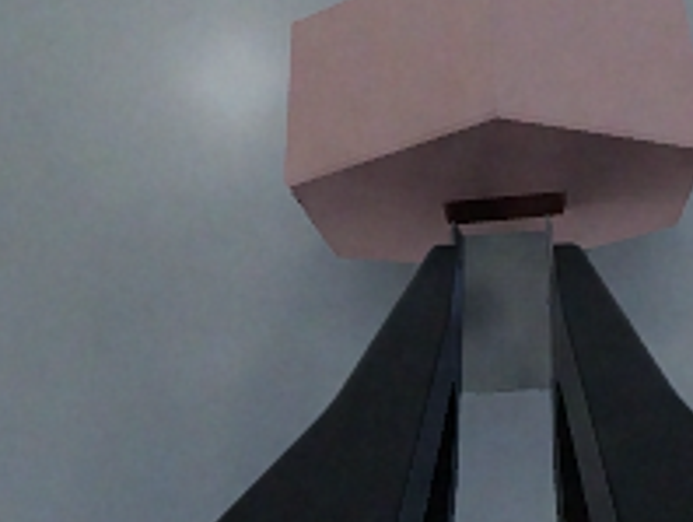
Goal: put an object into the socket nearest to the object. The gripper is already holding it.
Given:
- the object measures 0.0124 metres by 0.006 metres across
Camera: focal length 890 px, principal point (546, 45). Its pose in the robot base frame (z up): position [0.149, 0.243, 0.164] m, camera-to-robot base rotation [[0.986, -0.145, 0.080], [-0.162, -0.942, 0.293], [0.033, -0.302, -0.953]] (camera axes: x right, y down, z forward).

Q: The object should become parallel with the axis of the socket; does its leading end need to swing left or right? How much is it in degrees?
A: 3.7° left
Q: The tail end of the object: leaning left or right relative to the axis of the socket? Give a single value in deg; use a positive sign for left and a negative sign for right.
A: 3.7
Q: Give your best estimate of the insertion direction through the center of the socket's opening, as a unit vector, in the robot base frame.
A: [0.07, 0.98, -0.21]
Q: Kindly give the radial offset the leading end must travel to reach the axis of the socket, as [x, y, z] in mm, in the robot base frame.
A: [0.5, -0.1, -0.3]
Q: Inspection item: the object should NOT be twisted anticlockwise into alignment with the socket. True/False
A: True
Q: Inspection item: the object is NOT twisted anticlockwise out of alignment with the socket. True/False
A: False
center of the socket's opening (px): (505, 208)
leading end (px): (503, 226)
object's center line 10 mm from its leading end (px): (503, 305)
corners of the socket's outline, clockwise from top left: (441, 202), (566, 191), (564, 215), (447, 225)
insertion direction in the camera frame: [-0.10, -0.87, 0.49]
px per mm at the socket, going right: 7.8
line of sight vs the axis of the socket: 70.9°
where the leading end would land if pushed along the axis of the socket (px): (501, 208)
